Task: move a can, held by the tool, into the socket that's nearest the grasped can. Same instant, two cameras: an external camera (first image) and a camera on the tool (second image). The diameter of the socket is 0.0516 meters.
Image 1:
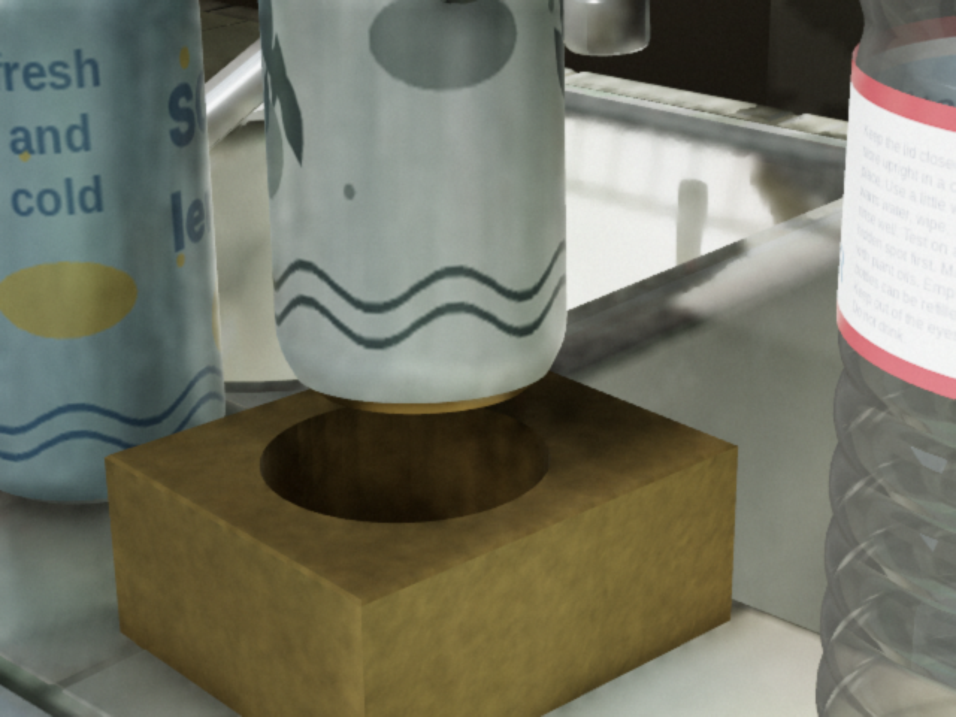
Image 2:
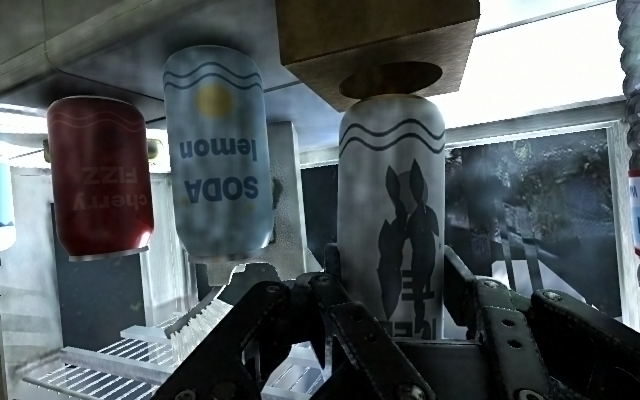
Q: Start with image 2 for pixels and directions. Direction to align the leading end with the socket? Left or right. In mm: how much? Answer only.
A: 0.0 mm
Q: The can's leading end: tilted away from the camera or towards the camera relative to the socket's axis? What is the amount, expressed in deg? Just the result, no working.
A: away, 3°
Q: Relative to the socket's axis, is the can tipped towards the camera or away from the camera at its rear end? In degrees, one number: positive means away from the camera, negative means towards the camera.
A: -3
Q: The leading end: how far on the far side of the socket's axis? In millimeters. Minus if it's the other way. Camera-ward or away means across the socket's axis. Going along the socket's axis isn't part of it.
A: -4.3
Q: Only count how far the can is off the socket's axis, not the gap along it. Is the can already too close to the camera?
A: Yes
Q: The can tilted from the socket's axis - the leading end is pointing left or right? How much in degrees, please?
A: right, 6°
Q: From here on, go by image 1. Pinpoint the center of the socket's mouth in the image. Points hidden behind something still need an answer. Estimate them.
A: [405, 457]
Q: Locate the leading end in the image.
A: [423, 383]
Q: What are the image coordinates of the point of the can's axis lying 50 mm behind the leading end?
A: [414, 100]
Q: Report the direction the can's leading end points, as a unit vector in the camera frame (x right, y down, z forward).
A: [0.02, 0.96, 0.26]
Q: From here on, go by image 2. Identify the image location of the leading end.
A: [390, 107]
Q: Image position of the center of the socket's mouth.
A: [388, 83]
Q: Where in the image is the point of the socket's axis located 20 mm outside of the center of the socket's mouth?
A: [392, 122]
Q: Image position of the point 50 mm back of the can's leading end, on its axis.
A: [389, 207]
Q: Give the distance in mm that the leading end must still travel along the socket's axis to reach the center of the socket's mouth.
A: 13.2 mm
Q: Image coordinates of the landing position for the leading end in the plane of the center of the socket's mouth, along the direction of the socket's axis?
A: [388, 80]
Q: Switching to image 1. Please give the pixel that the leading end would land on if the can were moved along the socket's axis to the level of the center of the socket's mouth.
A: [424, 451]
